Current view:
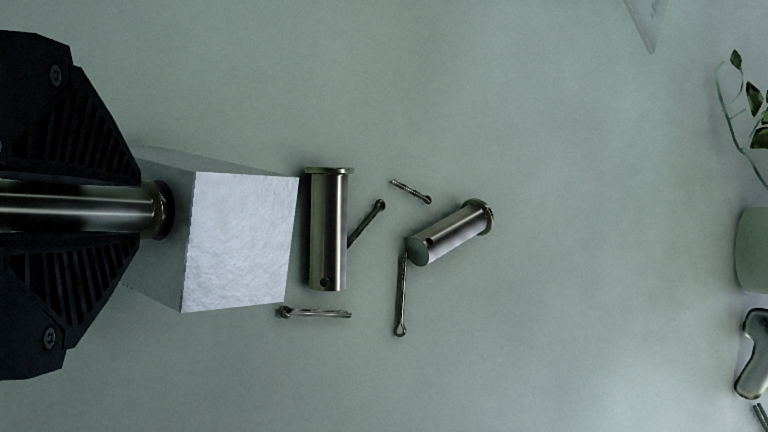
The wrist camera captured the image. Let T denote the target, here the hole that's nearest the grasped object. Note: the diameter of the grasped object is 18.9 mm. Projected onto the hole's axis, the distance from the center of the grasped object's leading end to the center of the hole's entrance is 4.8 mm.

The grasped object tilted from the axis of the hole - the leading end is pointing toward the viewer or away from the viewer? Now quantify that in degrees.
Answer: 11 degrees away
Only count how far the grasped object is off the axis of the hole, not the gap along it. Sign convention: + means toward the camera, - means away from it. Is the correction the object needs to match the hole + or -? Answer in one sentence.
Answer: The correction is -.
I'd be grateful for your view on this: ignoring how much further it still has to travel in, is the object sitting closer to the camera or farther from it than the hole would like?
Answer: closer
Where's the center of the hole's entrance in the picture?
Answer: [158, 210]
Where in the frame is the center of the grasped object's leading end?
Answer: [147, 209]
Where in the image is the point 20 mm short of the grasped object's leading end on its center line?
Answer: [93, 208]
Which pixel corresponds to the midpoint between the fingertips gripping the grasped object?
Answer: [91, 208]
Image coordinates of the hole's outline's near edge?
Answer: [174, 210]
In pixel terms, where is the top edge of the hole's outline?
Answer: [158, 179]
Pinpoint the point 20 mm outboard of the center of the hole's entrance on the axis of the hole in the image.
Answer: [98, 209]
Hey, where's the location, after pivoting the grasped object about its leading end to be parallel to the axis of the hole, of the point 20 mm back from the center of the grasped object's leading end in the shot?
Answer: [85, 209]
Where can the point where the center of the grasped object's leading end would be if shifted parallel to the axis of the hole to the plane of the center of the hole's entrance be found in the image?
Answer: [160, 210]
